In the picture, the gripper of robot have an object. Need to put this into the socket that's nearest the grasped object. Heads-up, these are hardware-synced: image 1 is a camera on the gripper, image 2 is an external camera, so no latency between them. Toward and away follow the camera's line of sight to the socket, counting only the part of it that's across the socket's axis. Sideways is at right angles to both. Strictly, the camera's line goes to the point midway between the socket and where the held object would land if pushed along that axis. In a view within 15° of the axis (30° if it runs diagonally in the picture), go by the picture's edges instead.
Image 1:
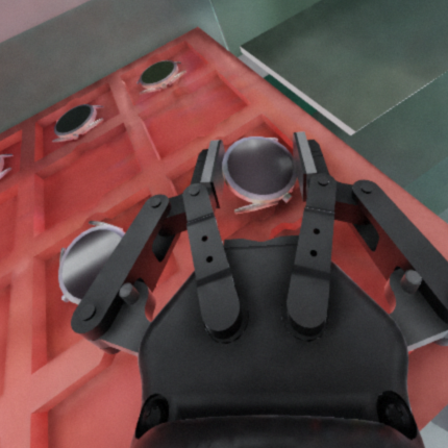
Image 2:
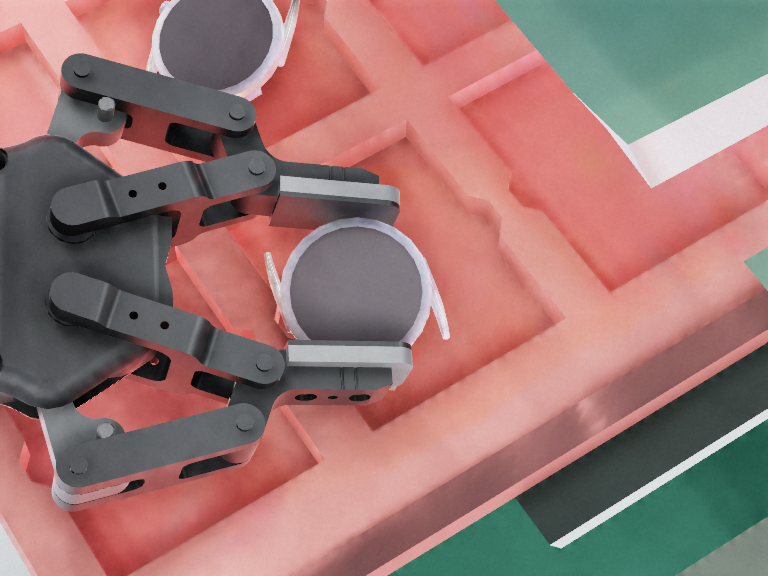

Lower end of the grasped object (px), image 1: (257, 173)
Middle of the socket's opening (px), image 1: (237, 172)
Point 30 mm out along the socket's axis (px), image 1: (224, 147)
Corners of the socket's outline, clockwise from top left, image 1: (163, 170), (259, 110), (327, 174), (204, 261)
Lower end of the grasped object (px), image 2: (356, 297)
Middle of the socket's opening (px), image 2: (390, 267)
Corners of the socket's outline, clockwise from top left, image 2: (207, 223), (417, 112), (578, 312), (360, 439)
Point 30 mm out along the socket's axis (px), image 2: (391, 216)
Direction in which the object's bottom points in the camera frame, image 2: [0.00, 0.17, 0.99]
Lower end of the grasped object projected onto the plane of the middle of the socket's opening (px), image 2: (356, 315)
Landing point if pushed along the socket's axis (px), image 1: (261, 183)
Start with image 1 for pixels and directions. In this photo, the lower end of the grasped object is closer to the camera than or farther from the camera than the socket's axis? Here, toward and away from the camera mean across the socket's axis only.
Closer
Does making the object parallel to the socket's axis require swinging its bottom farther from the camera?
No
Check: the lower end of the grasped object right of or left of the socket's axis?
Right
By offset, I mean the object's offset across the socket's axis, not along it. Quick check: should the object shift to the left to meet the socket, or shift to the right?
It should shift to the left.
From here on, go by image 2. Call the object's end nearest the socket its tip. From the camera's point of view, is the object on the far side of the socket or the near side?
The near side
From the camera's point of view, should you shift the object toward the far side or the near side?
The far side
